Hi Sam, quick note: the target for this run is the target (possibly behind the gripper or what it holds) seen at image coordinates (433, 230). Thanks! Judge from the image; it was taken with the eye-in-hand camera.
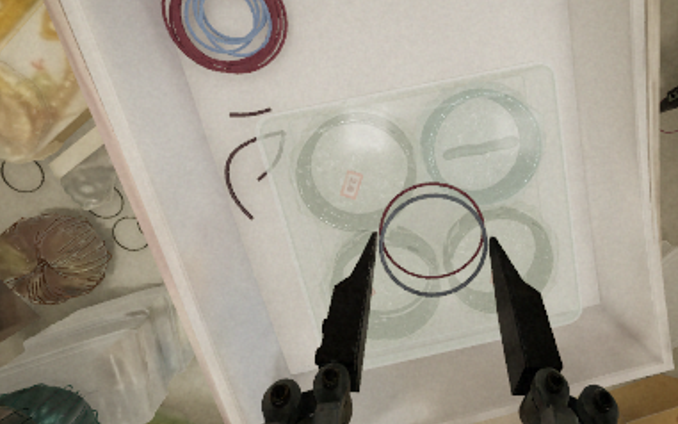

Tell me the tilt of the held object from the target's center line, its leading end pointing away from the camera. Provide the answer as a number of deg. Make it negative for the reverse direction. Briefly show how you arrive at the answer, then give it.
If it were straight, the held object would be seen about 26° from end-on
It's seen about 23° from end-on
Its tail end leans 26 - 23 = 3° nearer to the camera, so its leading end points further from the camera
=> +3
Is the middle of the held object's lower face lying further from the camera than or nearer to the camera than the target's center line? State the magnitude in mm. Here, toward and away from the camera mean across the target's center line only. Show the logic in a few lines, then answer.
Leading end at (433, 245), target at (433, 230)
Gap along the axis ≈ 18.5 mm
Pushed straight on, it lands at (430, 229)
Its miss has a component of 1.4 px nearer to the camera
Scale that way ≈ 1.83 px/mm
Offset = 1.4 / 1.83 = 0.8 mm
=> 0.8 mm nearer
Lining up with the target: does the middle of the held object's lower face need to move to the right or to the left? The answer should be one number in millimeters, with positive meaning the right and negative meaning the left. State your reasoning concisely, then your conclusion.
Leading end at (433, 245), target at (433, 230)
Gap along the axis ≈ 18.5 mm
Pushed straight on, it lands at (430, 229)
Its miss has a component of 2.9 px to the left
Scale that way ≈ 1.96 px/mm
Offset = 2.9 / 1.96 = 1.5 mm
=> +1.5
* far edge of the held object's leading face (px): (443, 294)
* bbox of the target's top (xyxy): [249, 57, 585, 380]
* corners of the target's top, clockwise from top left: (249, 118), (555, 57), (585, 322), (327, 380)
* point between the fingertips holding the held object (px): (434, 235)
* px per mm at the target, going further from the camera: 1.8
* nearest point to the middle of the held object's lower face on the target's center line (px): (437, 246)
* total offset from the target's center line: 1.7 mm
